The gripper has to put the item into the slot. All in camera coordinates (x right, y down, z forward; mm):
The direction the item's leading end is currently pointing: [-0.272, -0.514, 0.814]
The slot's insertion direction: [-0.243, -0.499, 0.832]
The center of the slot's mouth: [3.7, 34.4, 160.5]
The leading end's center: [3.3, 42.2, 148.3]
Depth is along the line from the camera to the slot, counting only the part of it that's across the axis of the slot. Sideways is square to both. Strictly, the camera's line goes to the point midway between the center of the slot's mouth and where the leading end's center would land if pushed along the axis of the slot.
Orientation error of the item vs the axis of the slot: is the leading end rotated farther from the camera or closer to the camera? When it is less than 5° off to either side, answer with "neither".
neither
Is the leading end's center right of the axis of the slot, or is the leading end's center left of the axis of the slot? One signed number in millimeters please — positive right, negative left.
-3.9
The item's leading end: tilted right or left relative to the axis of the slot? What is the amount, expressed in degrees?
Left, 1°
